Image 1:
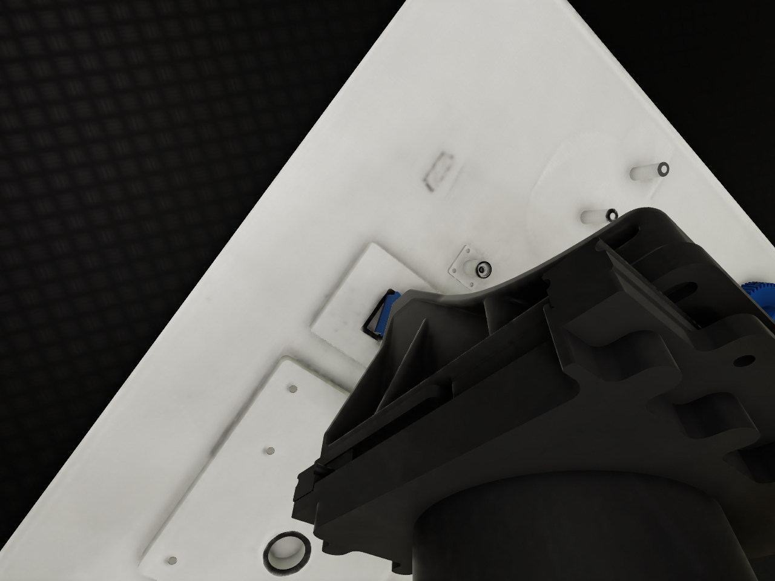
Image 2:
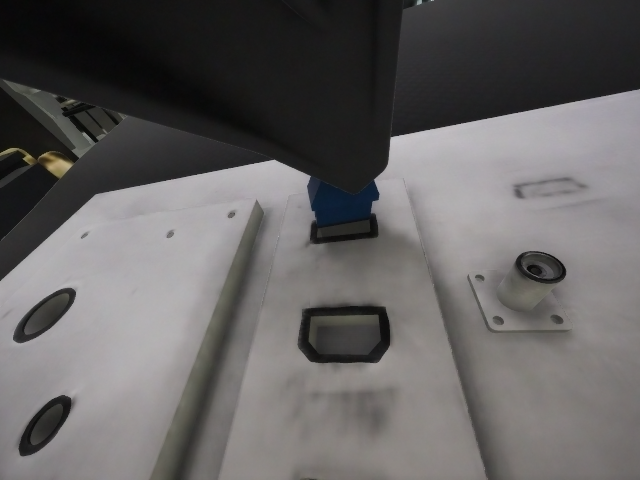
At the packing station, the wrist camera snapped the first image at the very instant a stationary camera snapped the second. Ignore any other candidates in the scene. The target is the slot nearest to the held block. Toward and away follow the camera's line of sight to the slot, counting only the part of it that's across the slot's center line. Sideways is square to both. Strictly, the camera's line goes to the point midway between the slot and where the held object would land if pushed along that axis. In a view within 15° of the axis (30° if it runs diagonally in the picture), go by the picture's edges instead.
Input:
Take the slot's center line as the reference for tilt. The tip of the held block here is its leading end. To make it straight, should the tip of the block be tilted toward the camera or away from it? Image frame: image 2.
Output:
The tip should be tilted 6° toward the camera.

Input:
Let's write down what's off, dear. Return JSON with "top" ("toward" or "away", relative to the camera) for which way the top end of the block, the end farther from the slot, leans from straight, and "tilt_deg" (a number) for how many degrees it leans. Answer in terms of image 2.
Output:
{"top": "toward", "tilt_deg": 6}

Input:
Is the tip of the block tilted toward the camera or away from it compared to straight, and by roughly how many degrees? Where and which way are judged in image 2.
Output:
Away from the camera, 6°

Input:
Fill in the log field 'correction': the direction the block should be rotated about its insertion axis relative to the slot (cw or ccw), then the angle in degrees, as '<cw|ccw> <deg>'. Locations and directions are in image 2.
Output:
cw 13

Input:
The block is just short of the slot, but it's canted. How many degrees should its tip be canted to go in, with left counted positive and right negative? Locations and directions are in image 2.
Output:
-9°

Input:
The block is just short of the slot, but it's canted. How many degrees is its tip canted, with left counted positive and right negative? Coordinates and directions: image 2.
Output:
+9°

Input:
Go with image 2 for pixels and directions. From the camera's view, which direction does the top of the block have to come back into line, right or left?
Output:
Left
